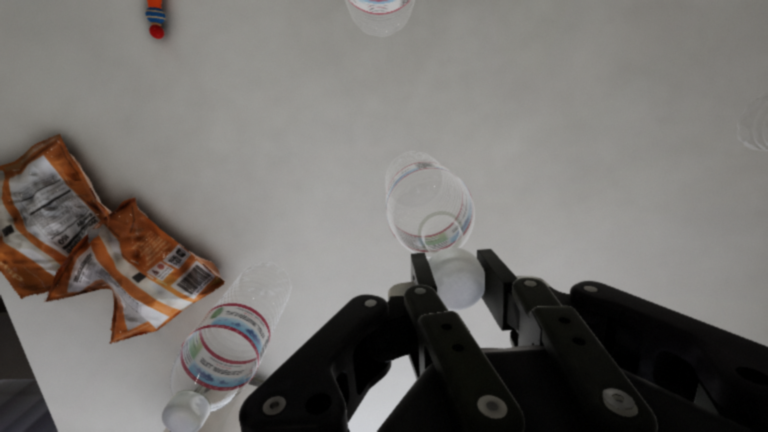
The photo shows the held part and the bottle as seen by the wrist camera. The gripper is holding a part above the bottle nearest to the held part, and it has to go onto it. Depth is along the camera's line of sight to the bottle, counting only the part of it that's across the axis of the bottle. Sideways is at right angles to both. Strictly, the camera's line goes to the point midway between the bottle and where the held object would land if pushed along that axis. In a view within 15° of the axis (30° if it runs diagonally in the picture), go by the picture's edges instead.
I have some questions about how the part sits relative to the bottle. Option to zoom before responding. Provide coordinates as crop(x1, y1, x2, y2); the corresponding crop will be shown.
crop(380, 180, 520, 320)
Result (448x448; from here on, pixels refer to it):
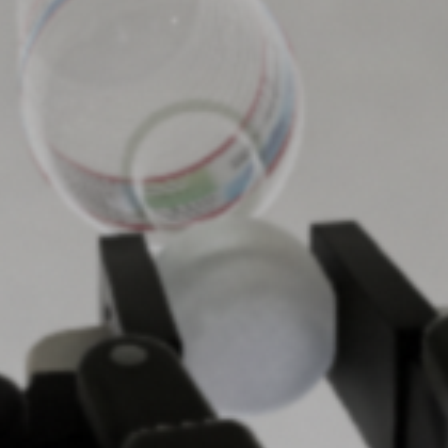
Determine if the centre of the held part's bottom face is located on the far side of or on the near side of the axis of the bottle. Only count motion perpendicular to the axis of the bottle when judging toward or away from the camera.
Far side
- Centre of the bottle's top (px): (204, 190)
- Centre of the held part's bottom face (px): (230, 302)
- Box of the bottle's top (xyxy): [142, 131, 266, 247]
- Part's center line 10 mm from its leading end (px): (245, 331)
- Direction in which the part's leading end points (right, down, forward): [-0.01, -0.26, 0.97]
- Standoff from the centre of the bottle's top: 33 mm
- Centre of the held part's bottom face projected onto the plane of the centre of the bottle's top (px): (192, 218)
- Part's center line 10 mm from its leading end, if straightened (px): (245, 334)
